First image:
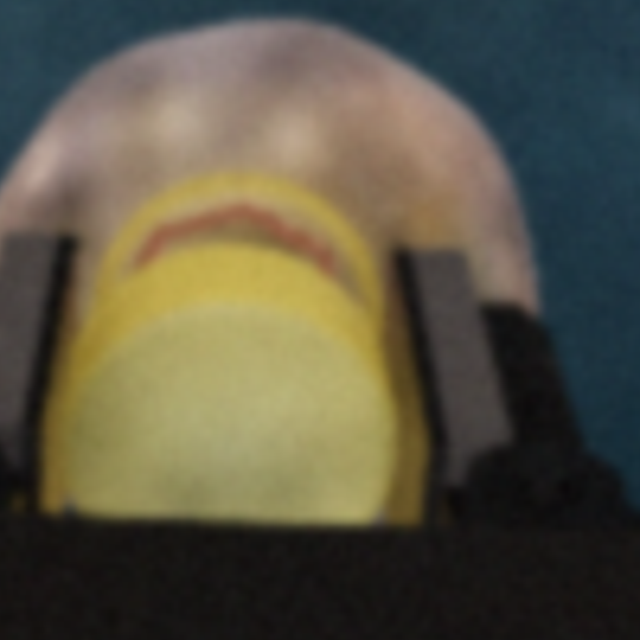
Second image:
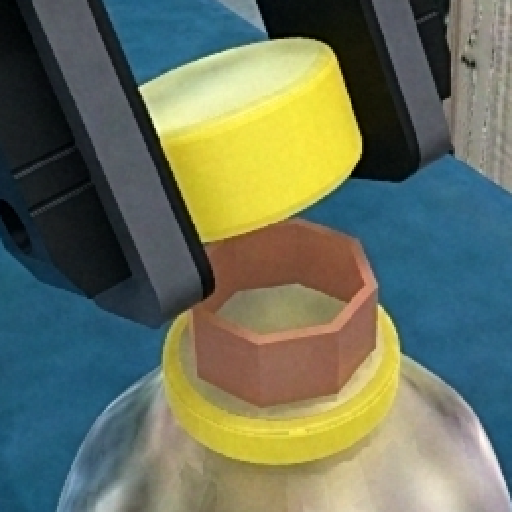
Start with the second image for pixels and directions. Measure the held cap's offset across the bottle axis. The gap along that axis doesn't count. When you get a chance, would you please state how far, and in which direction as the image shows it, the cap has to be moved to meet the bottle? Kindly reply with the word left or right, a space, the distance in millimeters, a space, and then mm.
right 3 mm
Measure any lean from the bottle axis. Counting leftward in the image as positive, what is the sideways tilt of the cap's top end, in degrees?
16°
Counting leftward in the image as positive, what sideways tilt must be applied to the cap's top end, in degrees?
-16°
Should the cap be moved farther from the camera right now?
No
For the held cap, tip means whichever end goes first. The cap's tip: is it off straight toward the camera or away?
Toward, by 13°.
